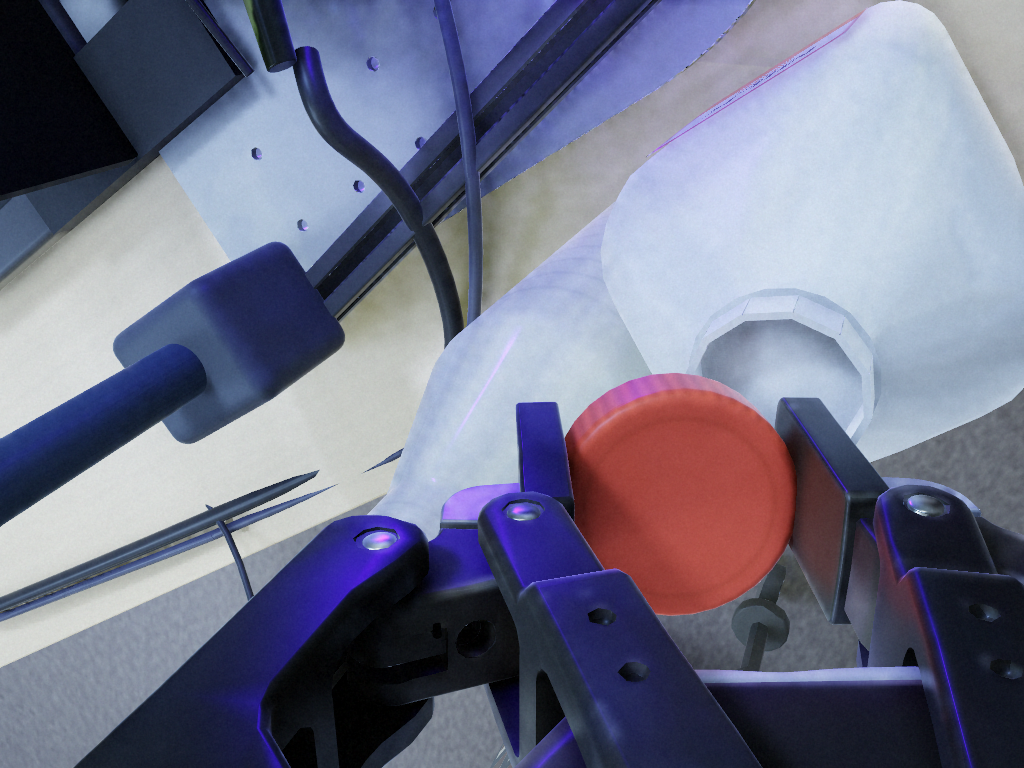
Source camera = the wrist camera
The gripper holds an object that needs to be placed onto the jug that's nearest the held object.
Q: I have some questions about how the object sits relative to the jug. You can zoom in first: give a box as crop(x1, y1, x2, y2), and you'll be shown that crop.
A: crop(390, 110, 970, 690)
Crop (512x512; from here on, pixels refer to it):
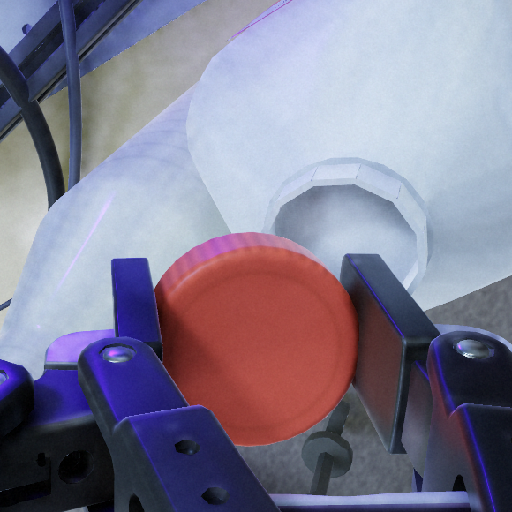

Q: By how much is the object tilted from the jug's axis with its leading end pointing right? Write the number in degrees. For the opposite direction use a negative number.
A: -19

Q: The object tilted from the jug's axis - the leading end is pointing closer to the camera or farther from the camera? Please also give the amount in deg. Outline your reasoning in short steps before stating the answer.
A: Leading end at (243,326)
10 mm back along its center line: (252,346)
If it were straight, that would be at (231,352)
The difference has a component of 11.2 px closer to the camera
At about 4.44 px/mm, that's 11.2 / 4.44 = 2.5 mm
Its back end leans asin(2.5 / 10) = 14° that way, so its leading end points farther from the camera
Answer: farther, 14°

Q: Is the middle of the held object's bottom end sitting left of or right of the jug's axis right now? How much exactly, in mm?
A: left, 12.2 mm

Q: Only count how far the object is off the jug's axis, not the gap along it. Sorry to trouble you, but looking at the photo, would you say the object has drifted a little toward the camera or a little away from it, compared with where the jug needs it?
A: away

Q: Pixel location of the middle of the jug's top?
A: (339,253)

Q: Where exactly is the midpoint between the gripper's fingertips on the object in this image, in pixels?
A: (241,297)

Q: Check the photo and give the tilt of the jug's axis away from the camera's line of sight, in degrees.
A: 26°

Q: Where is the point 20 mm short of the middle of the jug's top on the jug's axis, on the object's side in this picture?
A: (325,297)

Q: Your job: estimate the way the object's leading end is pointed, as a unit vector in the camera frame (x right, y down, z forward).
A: [-0.01, -0.27, 0.96]

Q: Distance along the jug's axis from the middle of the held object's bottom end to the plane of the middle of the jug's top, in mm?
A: 21.4 mm

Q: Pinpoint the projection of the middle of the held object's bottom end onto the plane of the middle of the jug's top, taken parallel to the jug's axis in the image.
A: (265,279)
